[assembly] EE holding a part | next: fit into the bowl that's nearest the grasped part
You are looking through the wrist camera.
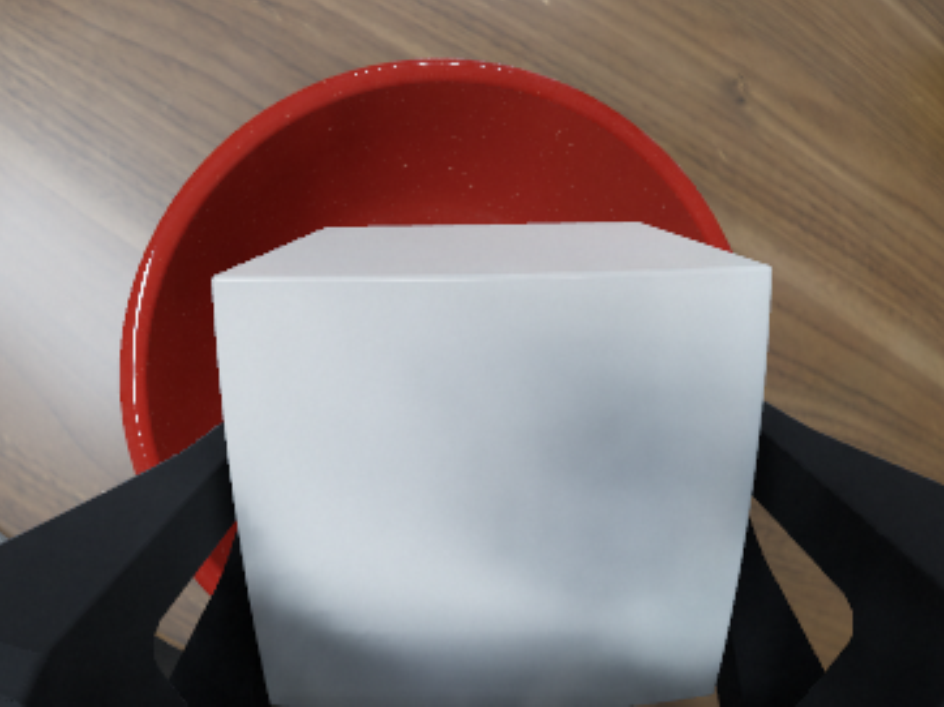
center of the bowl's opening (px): (466,377)
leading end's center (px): (484,377)
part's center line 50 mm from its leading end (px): (492,482)
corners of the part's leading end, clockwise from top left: (324,226), (639,221), (627,505), (341,510)
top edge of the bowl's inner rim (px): (465,82)
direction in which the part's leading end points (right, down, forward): [0.03, -0.06, 1.00]
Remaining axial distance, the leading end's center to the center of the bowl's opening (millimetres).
Unclear from nearly end-on: roughly 11 to 29 mm. A look from the side would help.
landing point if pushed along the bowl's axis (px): (466,378)
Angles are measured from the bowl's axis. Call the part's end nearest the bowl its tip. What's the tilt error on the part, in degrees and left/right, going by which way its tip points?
11.3° right
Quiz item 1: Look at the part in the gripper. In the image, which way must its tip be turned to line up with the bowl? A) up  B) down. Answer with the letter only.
B
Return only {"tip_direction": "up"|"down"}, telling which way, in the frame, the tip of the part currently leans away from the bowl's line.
{"tip_direction": "up"}
